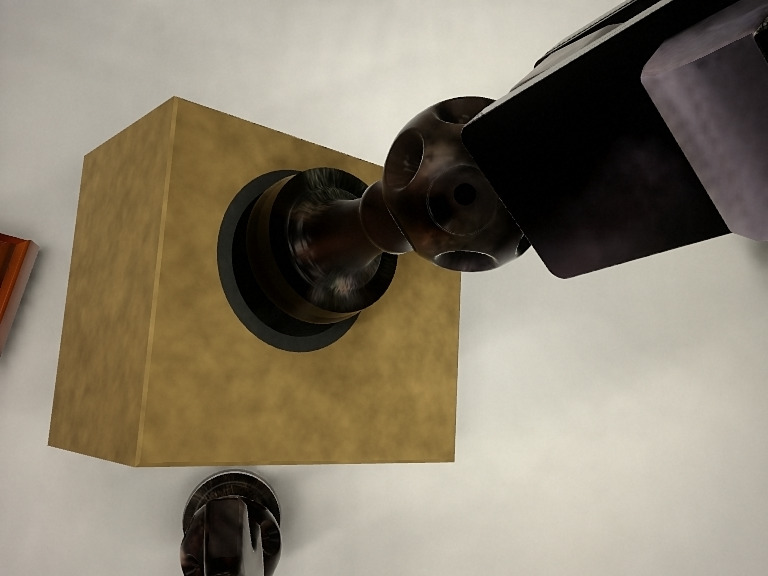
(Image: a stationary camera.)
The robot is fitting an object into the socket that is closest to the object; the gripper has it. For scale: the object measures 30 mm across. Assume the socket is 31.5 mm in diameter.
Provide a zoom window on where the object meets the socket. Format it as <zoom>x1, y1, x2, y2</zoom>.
<zoom>130, 80, 570, 520</zoom>
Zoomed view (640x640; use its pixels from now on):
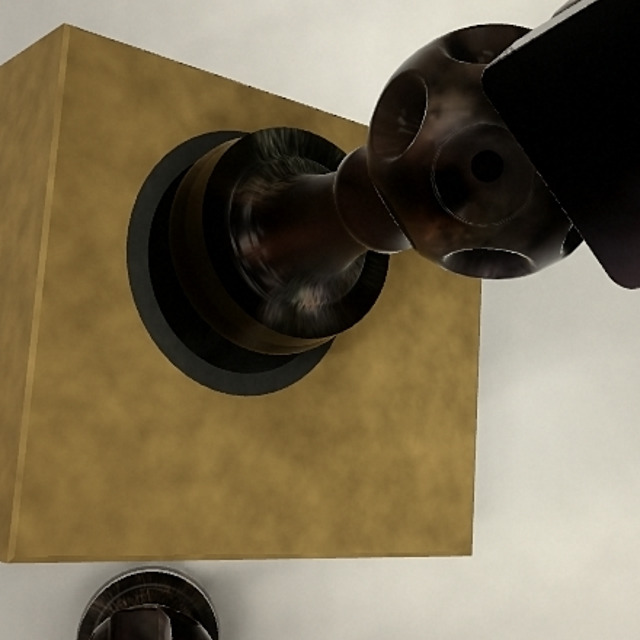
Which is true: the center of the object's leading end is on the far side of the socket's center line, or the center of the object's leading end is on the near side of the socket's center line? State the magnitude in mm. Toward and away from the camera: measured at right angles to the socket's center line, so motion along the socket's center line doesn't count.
near side, 0.5 mm
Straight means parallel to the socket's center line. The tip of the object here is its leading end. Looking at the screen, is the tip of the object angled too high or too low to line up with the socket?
Too low
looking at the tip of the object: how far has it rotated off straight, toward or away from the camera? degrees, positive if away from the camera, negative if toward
+4°
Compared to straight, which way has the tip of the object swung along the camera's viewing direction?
Away from the camera
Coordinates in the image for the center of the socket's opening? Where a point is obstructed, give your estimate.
(247, 262)
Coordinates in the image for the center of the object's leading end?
(267, 247)
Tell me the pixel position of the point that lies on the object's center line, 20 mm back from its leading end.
(348, 209)
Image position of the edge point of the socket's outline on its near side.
(151, 283)
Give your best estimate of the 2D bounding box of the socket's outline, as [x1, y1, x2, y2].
[147, 152, 333, 373]
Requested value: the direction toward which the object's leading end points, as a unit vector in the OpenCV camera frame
[-0.57, 0.19, 0.80]
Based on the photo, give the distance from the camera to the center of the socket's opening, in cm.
14.8 cm
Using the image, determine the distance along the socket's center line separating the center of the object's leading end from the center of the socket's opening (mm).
6.2 mm
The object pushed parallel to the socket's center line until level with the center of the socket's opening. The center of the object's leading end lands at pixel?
(242, 253)
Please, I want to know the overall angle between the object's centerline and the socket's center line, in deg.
8°
